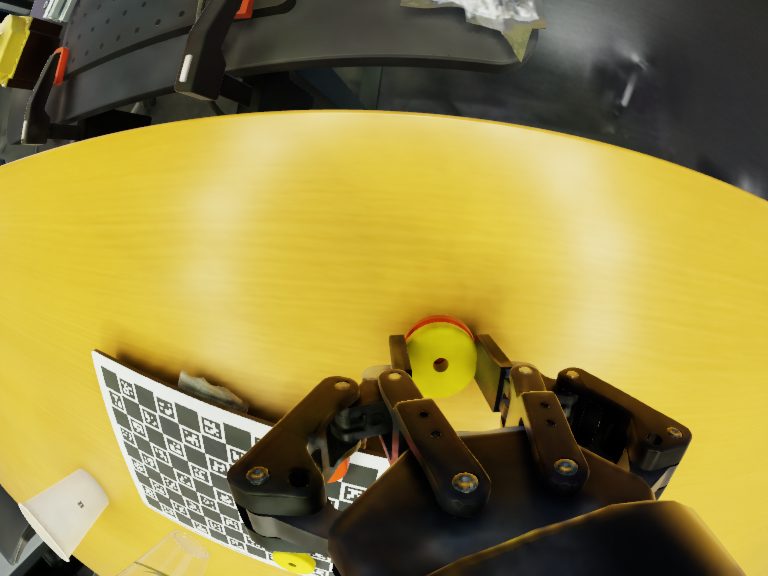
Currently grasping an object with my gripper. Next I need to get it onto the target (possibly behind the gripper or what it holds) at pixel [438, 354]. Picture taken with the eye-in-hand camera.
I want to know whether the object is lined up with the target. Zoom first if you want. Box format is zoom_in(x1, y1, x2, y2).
zoom_in(370, 300, 510, 440)
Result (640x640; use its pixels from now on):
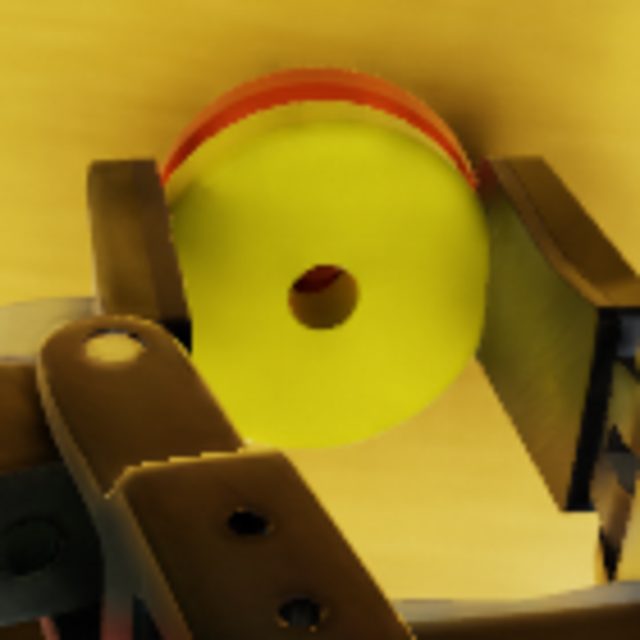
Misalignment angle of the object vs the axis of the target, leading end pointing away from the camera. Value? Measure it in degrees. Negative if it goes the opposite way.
1
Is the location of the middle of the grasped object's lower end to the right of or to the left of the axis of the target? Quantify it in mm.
1 mm left
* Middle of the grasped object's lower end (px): (309, 262)
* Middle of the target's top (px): (315, 251)
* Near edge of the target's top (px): (315, 89)
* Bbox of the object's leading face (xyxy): [136, 98, 478, 413]
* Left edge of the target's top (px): (145, 250)
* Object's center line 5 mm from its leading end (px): (317, 281)
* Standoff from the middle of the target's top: 3 mm
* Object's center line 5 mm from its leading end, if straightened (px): (309, 282)
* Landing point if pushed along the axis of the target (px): (309, 250)
